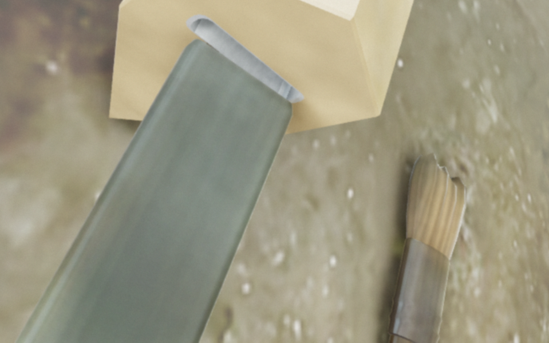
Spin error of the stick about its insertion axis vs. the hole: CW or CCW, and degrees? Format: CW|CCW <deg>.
CCW 8
